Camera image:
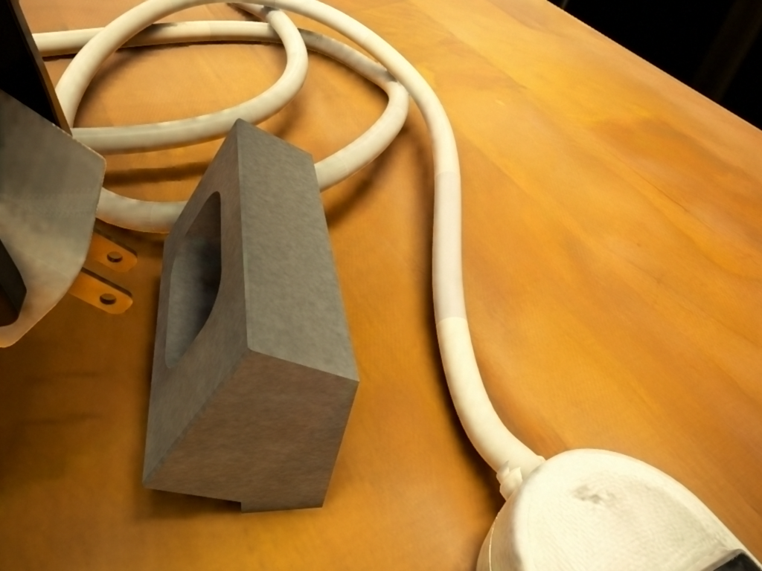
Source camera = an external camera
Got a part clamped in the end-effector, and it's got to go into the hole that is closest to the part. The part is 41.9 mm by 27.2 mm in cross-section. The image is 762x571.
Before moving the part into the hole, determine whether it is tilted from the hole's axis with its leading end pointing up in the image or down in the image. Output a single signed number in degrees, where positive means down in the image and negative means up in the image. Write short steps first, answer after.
Leading end at (130,285)
20 mm back along its center line: (37,235)
If it were straight, that would be at (26,252)
The difference has a component of 19.5 px up in the image
At about 5.28 px/mm, that's 19.5 / 5.28 = 3.7 mm
Its tail end leans asin(3.7 / 20) = 11° that way, so its leading end points down in the image
Final answer: 11

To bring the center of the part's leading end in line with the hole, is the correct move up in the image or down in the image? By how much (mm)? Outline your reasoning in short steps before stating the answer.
Leading end at (130,285), hole at (193,274)
Gap along the axis ≈ 12.9 mm
Pushed straight in, it lands at (189,303)
Its miss has a component of 28.7 px down in the image
Scale that way ≈ 4.49 px/mm
Offset = 28.7 / 4.49 = 6.4 mm
Final answer: up, 6.4 mm

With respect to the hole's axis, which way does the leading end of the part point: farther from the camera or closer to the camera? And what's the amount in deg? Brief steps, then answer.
If it were straight, the part would be seen about 79° from end-on
It's seen about 69° from end-on
Its tail end leans 79 - 69 = 10° closer to the camera, so its leading end points farther from the camera
Final answer: farther, 10°

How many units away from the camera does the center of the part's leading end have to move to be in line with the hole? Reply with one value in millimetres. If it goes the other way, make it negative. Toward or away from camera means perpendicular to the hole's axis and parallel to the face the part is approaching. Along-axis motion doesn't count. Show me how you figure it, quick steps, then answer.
Leading end at (130,285), hole at (193,274)
Gap along the axis ≈ 12.9 mm
Pushed straight in, it lands at (189,303)
Its miss has a component of 6.0 px closer to the camera
Scale that way ≈ 1.24 px/mm
Offset = 6.0 / 1.24 = 4.8 mm
Final answer: 4.8

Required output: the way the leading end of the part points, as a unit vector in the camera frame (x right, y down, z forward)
[0.62, 0.47, 0.63]

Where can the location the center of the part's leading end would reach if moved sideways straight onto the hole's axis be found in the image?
(136,255)
